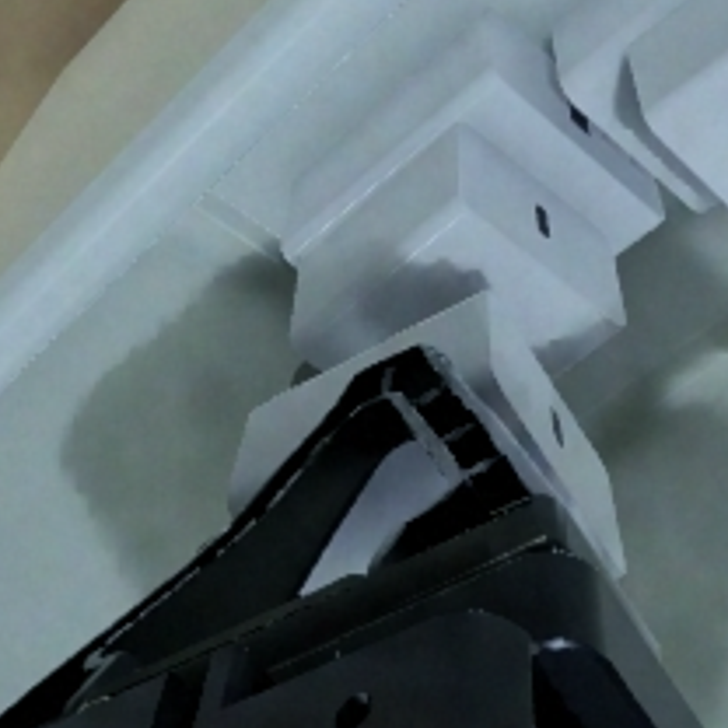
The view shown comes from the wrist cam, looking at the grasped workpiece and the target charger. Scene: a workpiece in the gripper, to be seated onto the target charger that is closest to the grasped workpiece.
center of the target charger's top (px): (457, 342)
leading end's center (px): (432, 437)
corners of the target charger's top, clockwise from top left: (288, 353), (463, 206), (626, 330), (451, 459)
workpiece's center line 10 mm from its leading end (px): (430, 476)
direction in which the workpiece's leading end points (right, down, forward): [-0.02, -0.35, 0.94]
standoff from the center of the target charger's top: 19.9 mm
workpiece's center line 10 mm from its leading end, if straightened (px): (431, 488)
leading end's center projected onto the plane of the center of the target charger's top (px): (432, 349)
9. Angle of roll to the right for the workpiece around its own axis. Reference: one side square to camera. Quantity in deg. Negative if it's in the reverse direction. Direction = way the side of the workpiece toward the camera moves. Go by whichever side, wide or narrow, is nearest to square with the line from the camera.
-32
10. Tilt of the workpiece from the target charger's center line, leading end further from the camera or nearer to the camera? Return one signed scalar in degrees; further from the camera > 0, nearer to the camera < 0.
13
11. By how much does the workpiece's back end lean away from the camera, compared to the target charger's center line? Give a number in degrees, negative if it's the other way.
-13
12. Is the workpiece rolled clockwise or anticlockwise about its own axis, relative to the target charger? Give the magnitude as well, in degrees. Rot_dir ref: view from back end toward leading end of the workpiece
16° clockwise
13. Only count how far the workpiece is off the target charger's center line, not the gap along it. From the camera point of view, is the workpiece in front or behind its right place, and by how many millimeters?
Behind, 1.5 mm
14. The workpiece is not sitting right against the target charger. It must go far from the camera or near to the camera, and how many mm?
Near to the camera, by 1.5 mm.
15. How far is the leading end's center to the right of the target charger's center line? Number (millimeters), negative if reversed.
-4.2
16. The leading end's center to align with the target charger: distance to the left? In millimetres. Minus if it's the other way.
-4.2
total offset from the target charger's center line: 4.5 mm
